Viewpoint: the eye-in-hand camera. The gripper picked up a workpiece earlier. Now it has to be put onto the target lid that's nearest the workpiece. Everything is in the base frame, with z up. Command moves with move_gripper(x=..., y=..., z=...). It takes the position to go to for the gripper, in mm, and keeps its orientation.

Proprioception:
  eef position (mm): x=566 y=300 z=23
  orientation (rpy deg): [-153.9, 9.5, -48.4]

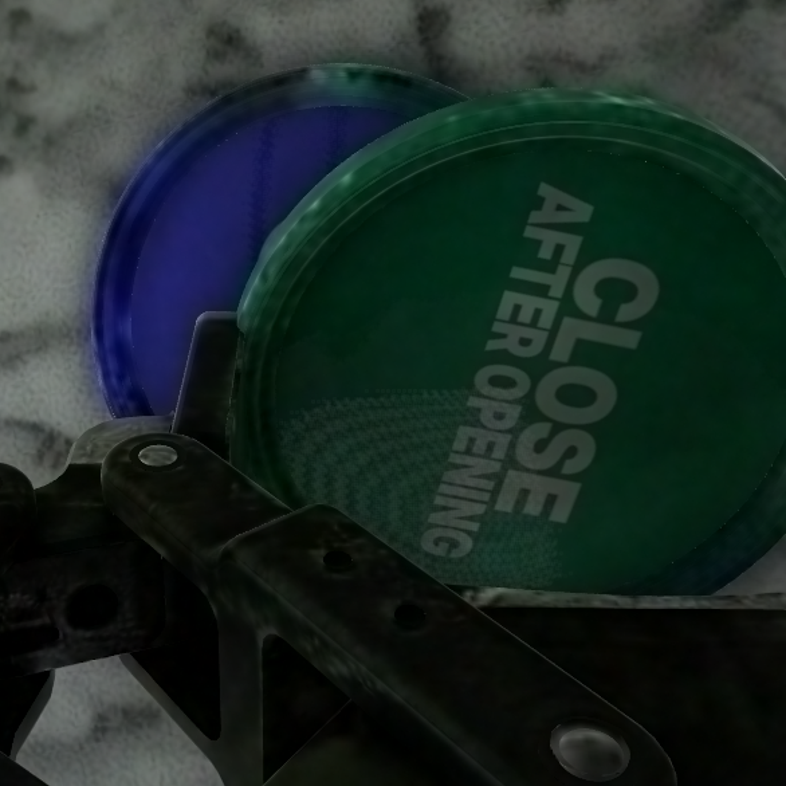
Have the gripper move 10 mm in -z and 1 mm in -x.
move_gripper(x=565, y=300, z=13)
